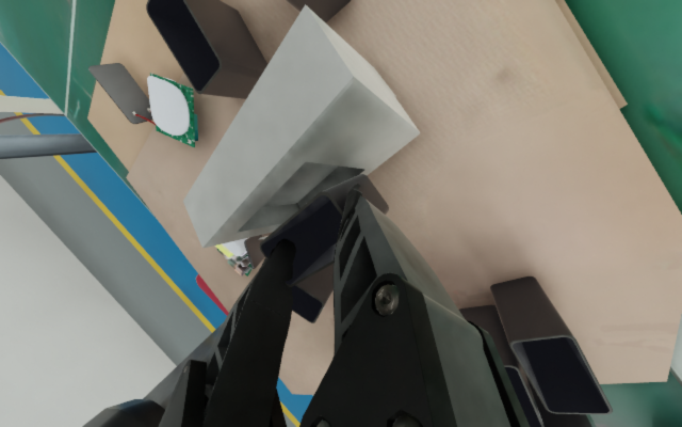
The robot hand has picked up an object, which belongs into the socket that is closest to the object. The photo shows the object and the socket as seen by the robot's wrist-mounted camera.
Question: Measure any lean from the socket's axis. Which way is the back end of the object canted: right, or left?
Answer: It's canted right.
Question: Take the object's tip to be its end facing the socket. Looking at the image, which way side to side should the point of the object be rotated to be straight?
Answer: Right
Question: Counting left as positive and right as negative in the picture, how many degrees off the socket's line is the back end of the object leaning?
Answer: -7°
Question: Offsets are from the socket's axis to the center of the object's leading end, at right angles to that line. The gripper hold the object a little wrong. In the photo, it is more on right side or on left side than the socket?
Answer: Right side
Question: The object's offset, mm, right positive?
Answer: 2.3 mm
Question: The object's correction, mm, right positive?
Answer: -2.3 mm
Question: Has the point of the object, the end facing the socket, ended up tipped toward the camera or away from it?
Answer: Toward the camera
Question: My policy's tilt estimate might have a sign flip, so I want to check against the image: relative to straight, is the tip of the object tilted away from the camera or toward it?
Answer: The tip is tilted toward the camera.
